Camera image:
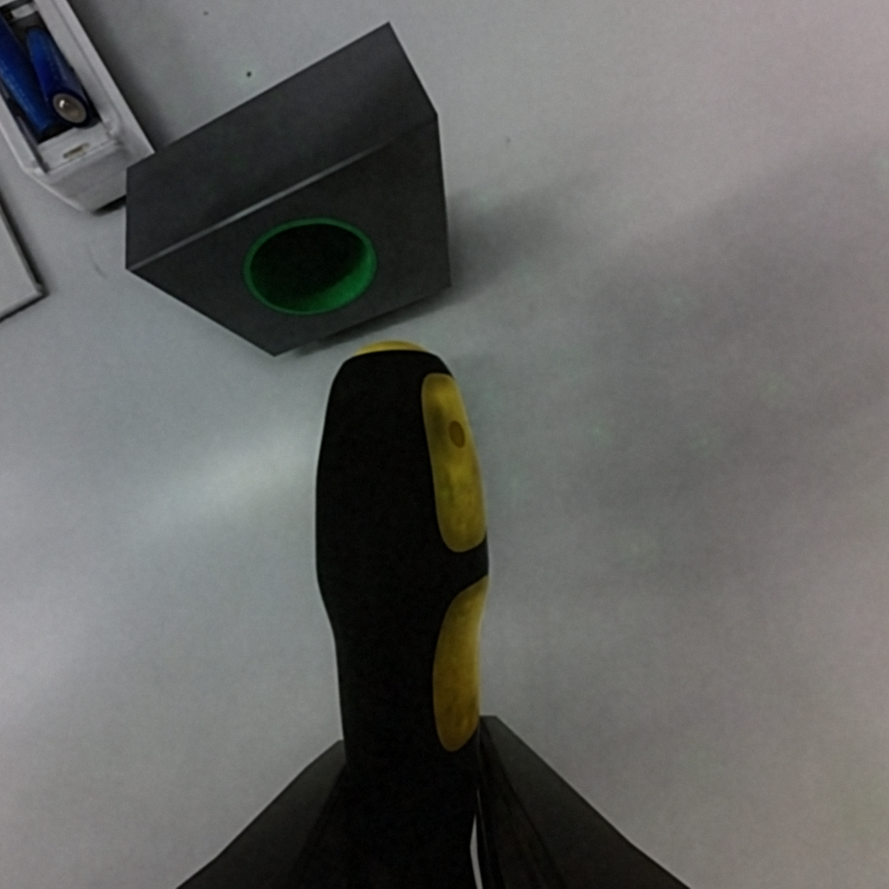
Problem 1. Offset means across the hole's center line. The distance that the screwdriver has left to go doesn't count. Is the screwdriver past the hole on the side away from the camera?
No
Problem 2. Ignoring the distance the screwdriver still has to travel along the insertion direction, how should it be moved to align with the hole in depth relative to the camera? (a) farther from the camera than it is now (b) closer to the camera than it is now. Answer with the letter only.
a
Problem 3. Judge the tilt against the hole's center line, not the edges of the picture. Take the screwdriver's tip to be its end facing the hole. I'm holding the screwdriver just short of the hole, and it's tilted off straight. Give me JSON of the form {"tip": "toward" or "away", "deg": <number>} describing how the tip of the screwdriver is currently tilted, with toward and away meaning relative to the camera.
{"tip": "toward", "deg": 11}
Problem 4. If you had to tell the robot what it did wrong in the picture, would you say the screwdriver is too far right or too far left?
I'd say it's too far right.
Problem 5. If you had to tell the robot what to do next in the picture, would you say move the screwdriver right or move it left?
I'd say move it left.
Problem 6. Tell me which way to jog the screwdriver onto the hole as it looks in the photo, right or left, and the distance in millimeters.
Left, 10.8 millimeters
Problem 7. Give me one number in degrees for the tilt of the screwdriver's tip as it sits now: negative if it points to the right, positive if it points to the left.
-13°
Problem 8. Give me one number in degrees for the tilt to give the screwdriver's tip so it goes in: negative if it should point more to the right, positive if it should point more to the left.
+13°
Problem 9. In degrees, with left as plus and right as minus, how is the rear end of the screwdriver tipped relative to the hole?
+13°
